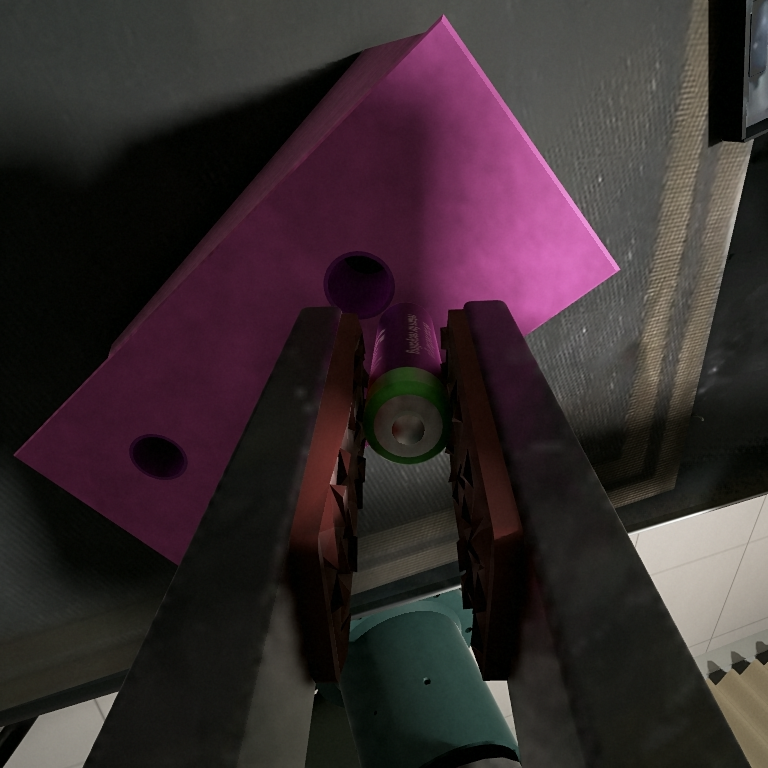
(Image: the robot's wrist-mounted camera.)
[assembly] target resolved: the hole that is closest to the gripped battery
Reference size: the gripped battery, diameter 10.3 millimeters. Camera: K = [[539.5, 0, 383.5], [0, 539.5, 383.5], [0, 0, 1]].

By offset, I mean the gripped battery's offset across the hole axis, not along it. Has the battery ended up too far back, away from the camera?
Yes
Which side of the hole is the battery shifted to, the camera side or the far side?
The far side, 2 mm.
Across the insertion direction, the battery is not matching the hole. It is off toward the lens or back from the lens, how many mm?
Back from the lens, 2 mm.
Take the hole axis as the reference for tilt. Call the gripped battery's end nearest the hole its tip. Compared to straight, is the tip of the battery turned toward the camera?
No
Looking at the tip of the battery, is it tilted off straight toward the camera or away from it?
Away
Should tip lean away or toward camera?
toward
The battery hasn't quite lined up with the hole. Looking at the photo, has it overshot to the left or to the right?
It has overshot to the right.
